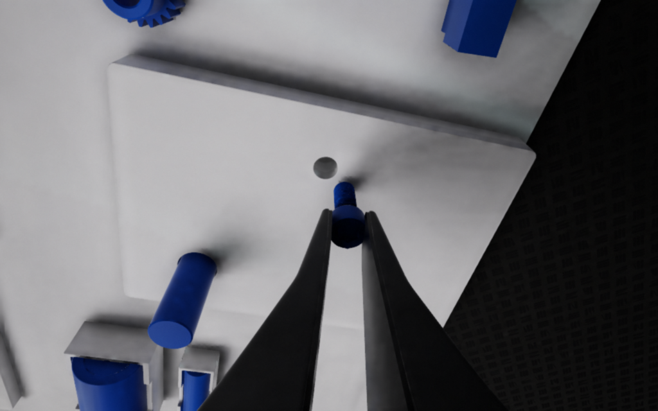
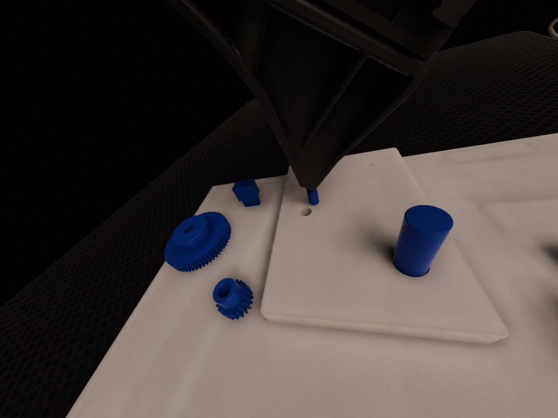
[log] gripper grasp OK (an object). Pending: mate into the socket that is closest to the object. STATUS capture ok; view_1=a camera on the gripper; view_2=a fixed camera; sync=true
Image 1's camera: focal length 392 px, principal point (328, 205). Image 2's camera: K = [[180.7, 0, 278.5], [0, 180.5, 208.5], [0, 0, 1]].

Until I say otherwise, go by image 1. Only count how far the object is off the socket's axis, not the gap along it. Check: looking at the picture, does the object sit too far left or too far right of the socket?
Too far right
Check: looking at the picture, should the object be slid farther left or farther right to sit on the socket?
Farther left
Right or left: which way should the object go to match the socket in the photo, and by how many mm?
Left, 6.4 mm
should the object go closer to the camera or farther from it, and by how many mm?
closer to the camera, 8.9 mm
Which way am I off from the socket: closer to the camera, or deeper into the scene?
Deeper into the scene.
